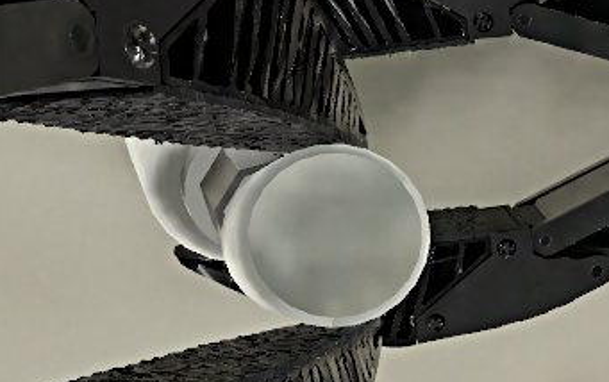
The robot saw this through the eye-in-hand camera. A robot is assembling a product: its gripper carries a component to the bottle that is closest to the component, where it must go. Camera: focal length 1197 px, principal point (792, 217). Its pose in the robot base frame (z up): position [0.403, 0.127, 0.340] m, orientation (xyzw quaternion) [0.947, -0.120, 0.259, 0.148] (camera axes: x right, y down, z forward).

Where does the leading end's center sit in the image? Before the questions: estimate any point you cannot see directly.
(311, 237)

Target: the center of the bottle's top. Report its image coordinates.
(279, 214)

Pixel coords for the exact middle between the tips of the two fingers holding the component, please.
(349, 234)

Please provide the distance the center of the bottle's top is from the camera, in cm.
24.3 cm

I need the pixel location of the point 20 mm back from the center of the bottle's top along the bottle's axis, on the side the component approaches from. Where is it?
(299, 240)

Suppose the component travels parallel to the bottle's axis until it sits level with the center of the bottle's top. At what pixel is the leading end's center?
(279, 199)

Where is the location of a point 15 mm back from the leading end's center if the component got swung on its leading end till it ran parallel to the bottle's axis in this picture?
(330, 259)

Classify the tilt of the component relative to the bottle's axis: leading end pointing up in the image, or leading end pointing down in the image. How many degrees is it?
14° down

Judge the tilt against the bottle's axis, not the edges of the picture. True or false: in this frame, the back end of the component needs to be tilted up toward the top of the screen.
False

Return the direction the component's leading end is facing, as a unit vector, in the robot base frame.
[-0.03, -0.24, -0.97]

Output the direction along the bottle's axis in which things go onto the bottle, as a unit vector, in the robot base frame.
[0.00, 0.00, -1.00]

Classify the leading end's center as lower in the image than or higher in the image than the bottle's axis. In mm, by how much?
3 mm higher

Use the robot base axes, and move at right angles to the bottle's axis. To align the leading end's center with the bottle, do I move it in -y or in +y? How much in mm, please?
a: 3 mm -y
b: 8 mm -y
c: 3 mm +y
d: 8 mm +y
a

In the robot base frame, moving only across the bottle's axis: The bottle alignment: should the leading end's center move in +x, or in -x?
-x

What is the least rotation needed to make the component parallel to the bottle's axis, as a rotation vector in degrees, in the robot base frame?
[14, -2, 0]
